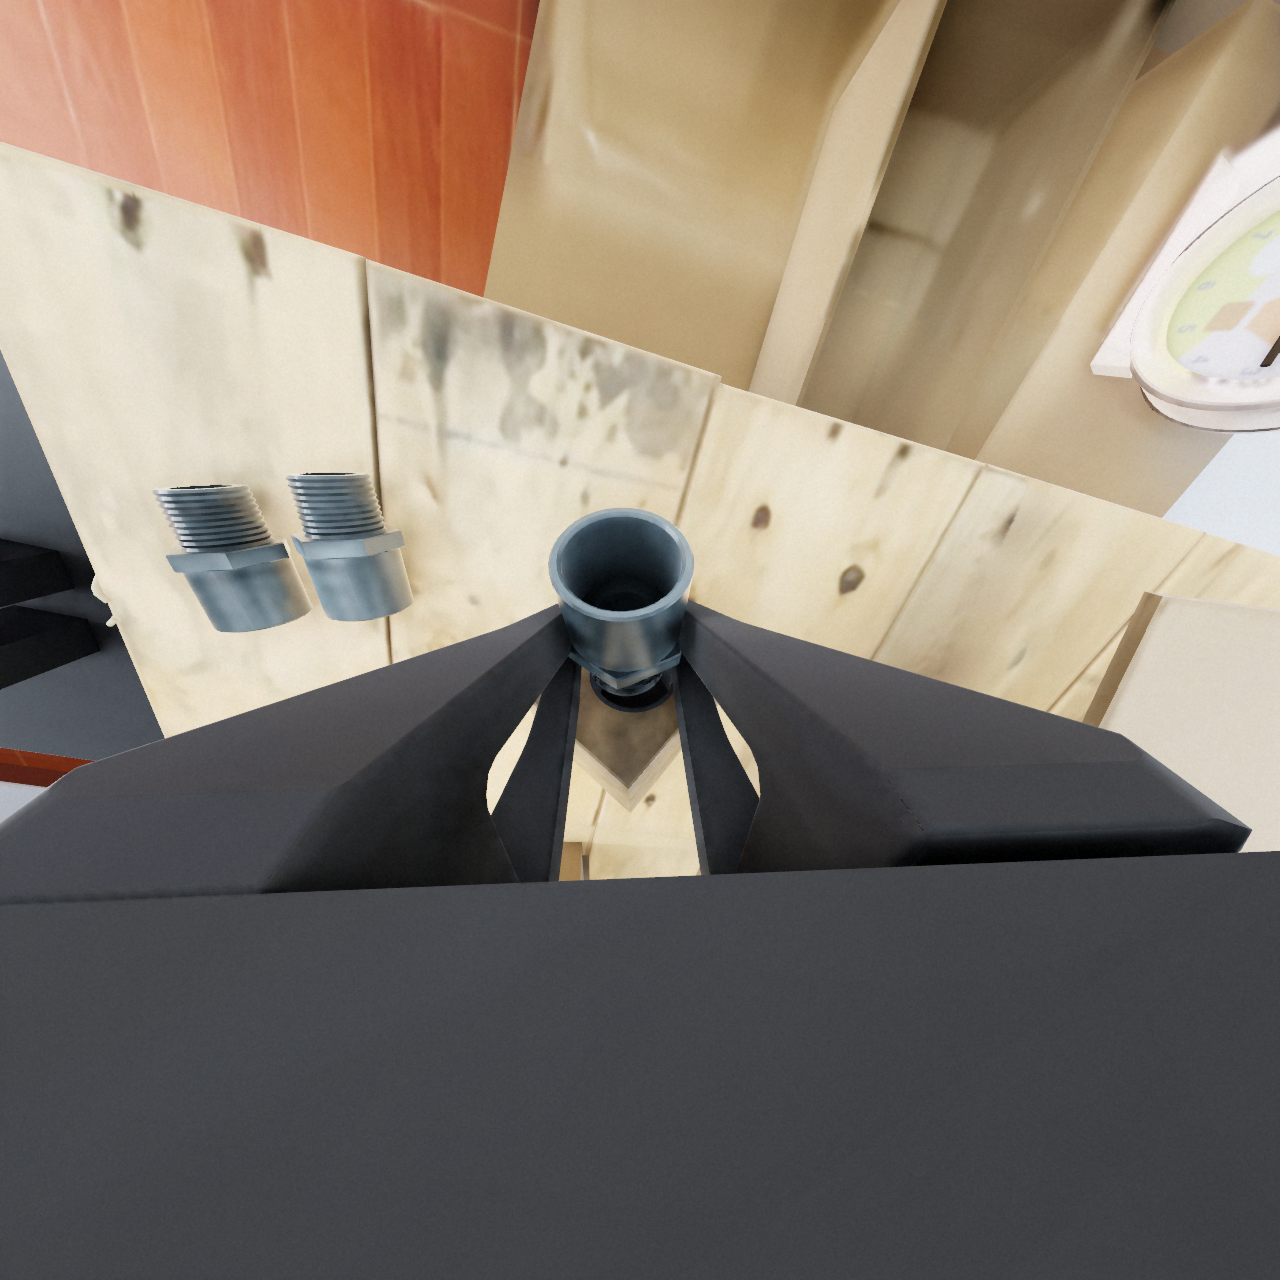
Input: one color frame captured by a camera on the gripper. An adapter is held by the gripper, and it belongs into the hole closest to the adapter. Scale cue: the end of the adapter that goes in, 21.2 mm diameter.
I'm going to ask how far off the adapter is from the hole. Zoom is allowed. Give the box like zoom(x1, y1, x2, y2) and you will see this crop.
zoom(510, 440, 800, 730)
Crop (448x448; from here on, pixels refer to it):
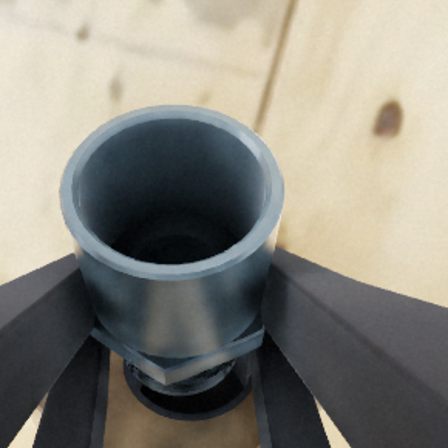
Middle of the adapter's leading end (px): (180,342)
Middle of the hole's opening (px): (191,359)
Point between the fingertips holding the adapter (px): (178,279)
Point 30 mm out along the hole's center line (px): (188,243)
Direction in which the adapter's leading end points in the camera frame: [-0.01, 0.48, 0.88]
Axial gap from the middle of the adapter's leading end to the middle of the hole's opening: 5.4 mm
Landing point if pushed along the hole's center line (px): (181,359)
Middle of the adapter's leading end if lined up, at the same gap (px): (190,342)
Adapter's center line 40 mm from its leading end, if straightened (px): (172,154)
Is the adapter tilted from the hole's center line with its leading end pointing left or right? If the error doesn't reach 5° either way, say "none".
none
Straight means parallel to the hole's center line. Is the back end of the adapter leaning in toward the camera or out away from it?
toward
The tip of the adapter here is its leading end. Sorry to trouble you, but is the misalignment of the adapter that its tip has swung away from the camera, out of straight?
Yes
